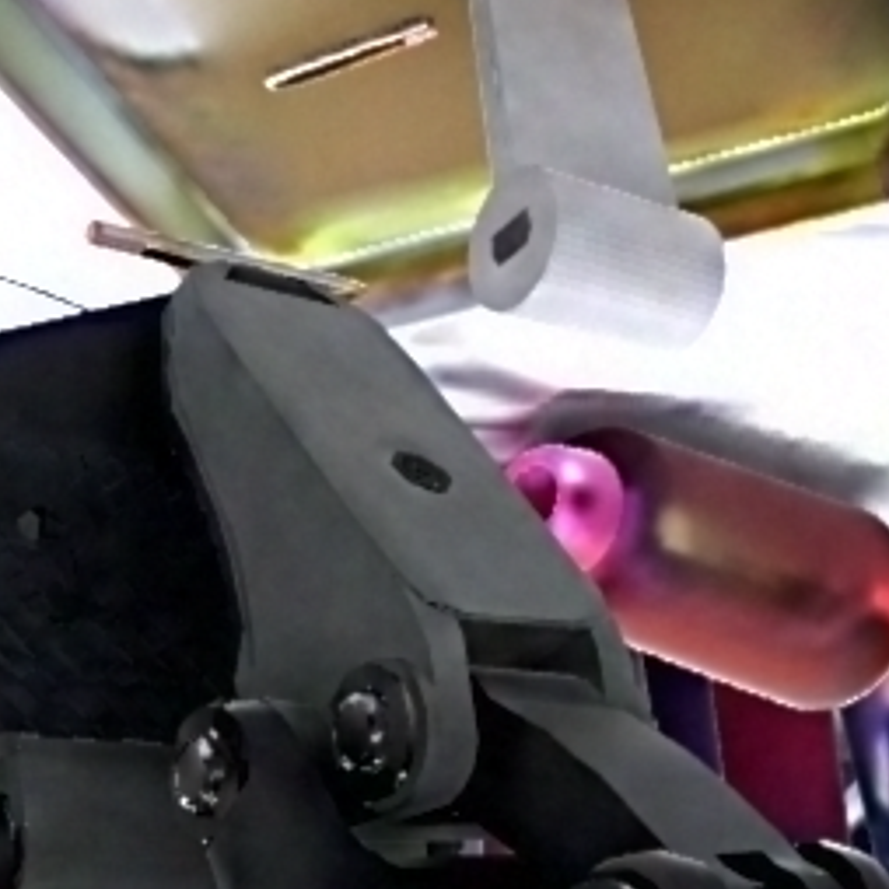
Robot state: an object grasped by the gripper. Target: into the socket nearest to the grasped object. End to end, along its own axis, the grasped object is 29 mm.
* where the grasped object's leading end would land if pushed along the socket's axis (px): (520, 334)

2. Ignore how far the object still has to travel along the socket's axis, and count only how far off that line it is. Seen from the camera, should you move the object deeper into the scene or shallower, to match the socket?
Deeper
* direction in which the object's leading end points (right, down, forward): [0.77, 0.21, 0.61]

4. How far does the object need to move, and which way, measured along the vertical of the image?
9.2 mm toward the top

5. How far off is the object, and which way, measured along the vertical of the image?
9.2 mm toward the bottom

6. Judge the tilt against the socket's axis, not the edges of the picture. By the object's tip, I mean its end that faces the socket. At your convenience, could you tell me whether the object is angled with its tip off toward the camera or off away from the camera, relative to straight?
Away

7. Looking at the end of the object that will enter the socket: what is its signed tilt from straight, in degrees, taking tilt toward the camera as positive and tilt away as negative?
-6.6°

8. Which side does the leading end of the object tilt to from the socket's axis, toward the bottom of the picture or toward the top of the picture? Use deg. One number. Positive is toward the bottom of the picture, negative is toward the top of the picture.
-0.3
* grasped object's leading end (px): (362, 296)
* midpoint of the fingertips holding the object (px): (241, 245)
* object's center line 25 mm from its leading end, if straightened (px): (117, 235)
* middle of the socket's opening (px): (511, 238)
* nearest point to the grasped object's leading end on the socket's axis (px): (357, 195)
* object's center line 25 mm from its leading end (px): (129, 241)
